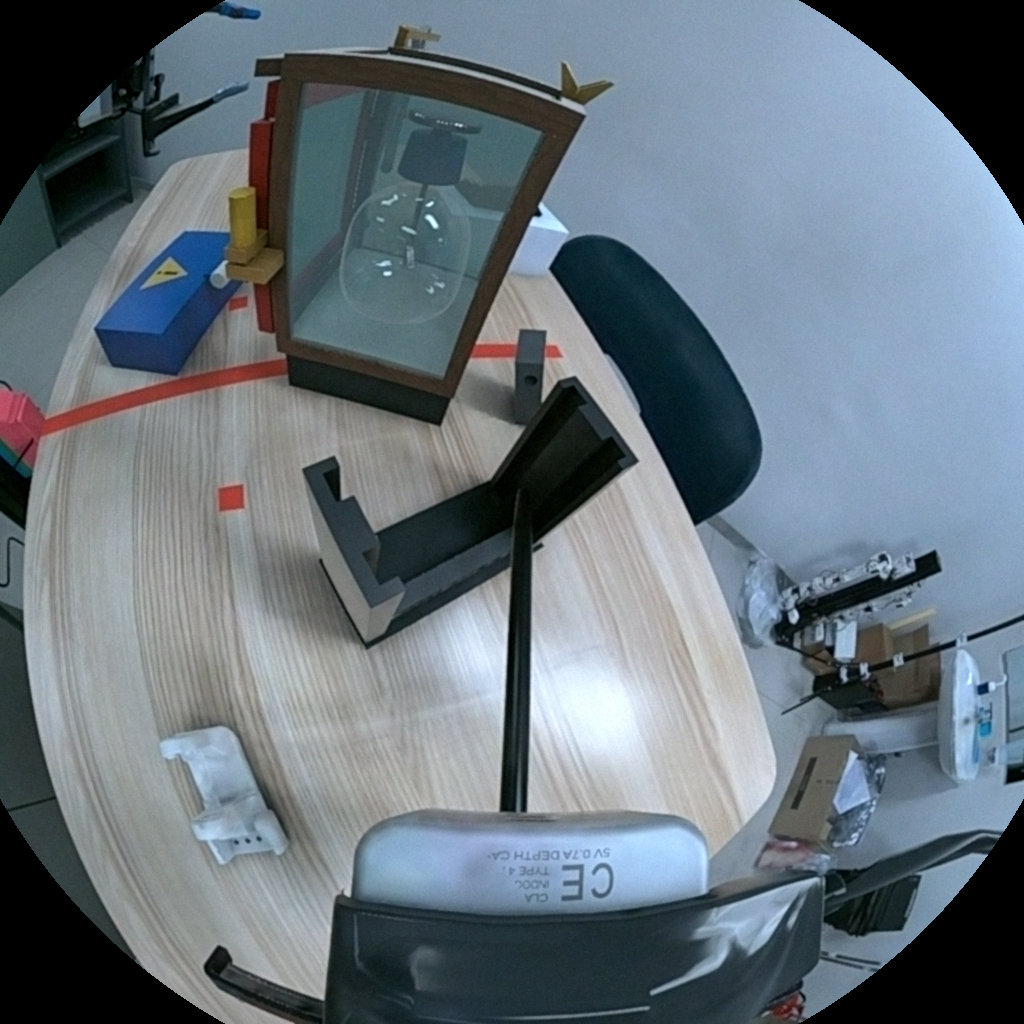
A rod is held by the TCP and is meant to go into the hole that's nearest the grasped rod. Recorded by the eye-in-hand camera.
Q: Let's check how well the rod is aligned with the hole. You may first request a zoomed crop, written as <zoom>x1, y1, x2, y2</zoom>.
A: <zoom>410, 340, 660, 590</zoom>
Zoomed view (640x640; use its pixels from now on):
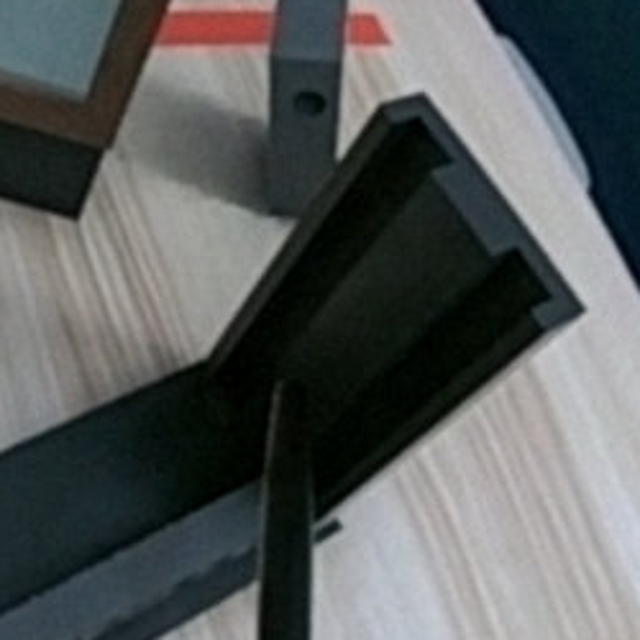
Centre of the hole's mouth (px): (308, 103)
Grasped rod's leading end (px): (291, 384)
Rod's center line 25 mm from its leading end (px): (289, 464)
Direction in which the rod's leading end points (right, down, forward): [0.04, -0.76, 0.65]
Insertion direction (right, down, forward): [0.10, -0.88, 0.45]
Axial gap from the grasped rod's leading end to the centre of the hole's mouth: 101.7 mm
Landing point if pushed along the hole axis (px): (321, 90)
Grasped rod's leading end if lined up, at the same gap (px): (276, 395)

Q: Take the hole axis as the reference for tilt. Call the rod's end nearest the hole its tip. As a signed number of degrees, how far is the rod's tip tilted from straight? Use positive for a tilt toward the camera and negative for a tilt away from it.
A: -14°

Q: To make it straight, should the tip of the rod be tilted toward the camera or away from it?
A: The tip should be tilted 14° toward the camera.

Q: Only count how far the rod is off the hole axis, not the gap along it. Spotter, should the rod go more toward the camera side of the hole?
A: No

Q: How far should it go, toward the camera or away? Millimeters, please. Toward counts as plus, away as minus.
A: -6.1 mm

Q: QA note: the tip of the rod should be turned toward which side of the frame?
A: Right

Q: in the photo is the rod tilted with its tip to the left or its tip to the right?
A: left
